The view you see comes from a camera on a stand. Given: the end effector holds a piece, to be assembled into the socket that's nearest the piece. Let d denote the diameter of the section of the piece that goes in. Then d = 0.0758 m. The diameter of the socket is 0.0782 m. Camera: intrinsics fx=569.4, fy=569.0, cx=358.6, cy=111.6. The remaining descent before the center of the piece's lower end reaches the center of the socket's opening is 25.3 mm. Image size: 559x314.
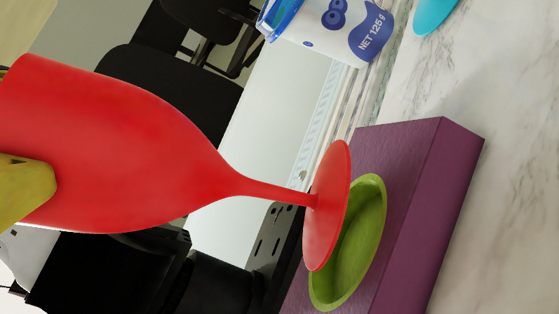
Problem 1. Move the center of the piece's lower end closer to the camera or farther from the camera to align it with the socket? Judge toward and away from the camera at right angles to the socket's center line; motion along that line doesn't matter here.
farther
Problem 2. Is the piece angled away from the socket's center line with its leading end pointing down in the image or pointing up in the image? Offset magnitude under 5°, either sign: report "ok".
up
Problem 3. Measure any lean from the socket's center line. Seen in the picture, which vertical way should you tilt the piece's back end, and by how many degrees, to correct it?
Up, 11.2°
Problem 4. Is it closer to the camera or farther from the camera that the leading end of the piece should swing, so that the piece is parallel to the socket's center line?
farther
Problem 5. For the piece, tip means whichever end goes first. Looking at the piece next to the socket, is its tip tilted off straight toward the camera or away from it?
Its tip is tilted off toward the camera.
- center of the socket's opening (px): x=345, y=239
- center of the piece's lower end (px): x=326, y=204
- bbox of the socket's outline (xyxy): [312, 179, 382, 304]
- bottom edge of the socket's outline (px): x=318, y=301
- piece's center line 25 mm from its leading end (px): x=285, y=195
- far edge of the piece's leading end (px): x=311, y=197
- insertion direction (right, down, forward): [0.83, 0.44, 0.34]
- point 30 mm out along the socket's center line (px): x=302, y=220
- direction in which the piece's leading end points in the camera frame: [0.92, 0.25, 0.29]
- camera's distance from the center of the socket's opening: 35.3 cm
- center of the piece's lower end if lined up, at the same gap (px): x=309, y=223
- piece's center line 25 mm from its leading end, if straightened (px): x=288, y=187
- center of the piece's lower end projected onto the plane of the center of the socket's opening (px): x=363, y=220
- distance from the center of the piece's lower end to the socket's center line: 19.7 mm
